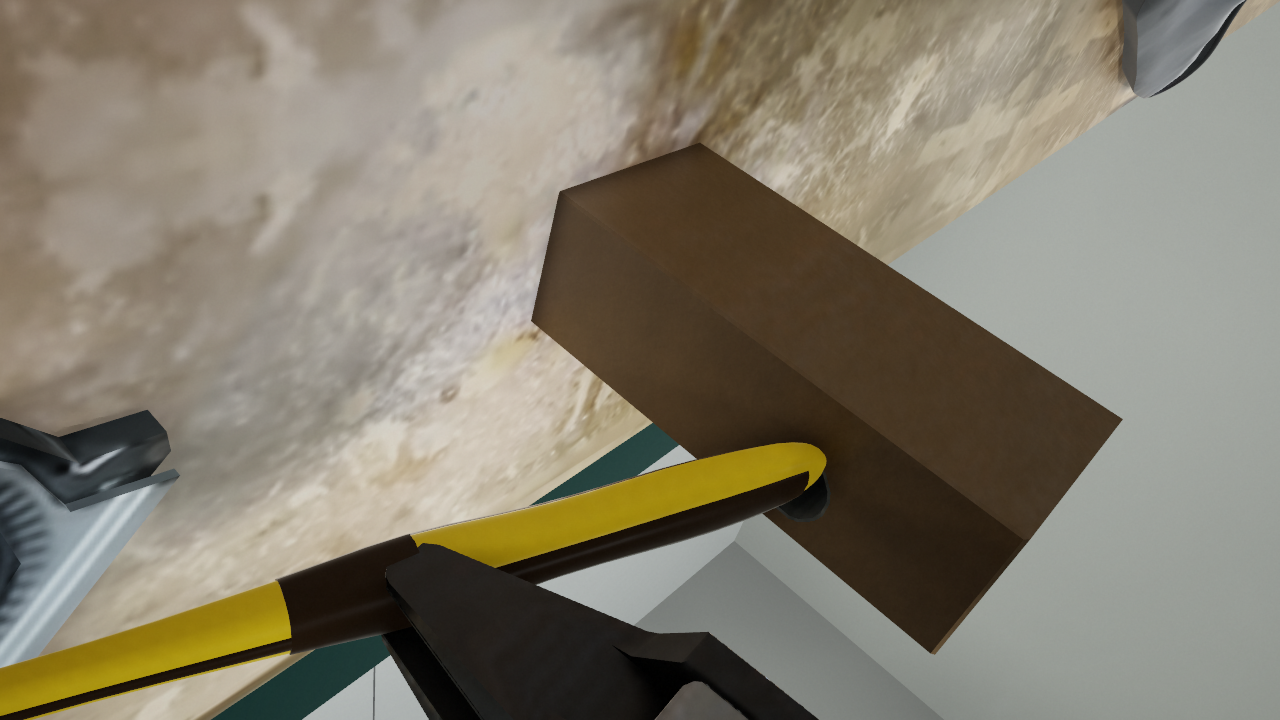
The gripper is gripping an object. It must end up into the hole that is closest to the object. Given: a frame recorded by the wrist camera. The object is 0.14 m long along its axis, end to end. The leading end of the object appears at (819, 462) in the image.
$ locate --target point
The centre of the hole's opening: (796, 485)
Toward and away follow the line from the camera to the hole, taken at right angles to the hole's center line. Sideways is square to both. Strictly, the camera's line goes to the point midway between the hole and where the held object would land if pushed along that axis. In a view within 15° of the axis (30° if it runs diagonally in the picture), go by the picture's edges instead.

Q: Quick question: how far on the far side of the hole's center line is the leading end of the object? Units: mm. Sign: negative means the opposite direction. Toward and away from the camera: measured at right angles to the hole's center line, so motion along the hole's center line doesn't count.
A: -9
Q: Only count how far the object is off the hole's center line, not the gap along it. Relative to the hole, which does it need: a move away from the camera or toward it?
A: away
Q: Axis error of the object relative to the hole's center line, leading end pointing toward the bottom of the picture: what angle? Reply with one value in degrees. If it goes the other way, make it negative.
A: 18
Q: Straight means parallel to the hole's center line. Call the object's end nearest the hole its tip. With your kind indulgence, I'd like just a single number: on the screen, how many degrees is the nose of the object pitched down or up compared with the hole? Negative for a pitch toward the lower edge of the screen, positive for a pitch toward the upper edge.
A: -18°
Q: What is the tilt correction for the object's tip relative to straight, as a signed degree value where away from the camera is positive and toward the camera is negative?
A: +5°
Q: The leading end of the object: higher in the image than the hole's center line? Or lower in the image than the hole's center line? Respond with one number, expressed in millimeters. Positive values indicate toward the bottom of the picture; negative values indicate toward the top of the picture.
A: 0
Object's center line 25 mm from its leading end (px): (687, 500)
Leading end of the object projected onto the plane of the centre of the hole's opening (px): (826, 456)
